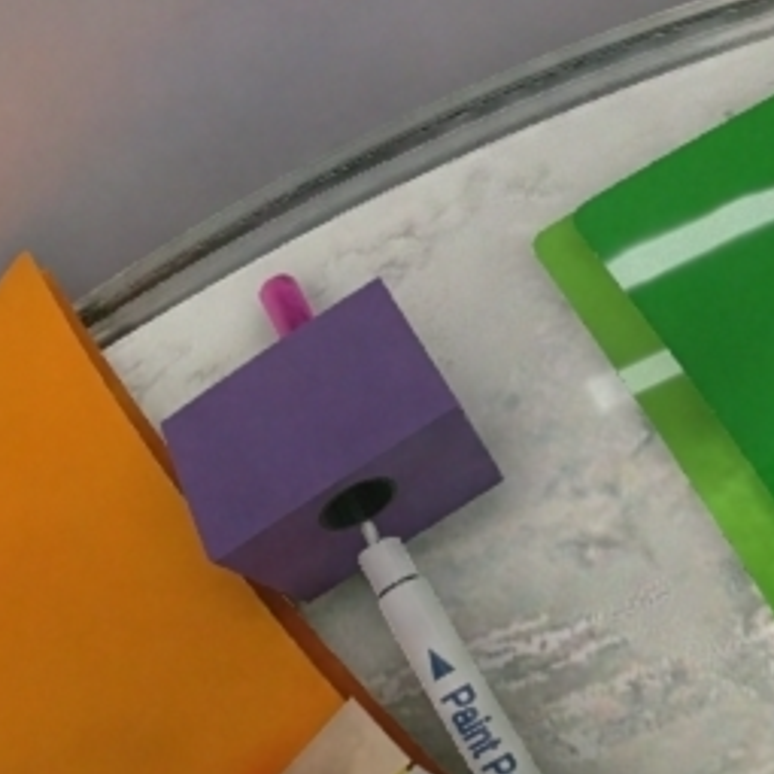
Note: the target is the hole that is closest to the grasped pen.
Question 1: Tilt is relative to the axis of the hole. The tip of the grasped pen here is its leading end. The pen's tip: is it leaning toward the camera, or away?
toward
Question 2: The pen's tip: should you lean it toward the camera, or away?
away
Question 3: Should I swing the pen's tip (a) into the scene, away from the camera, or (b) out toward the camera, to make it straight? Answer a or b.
a
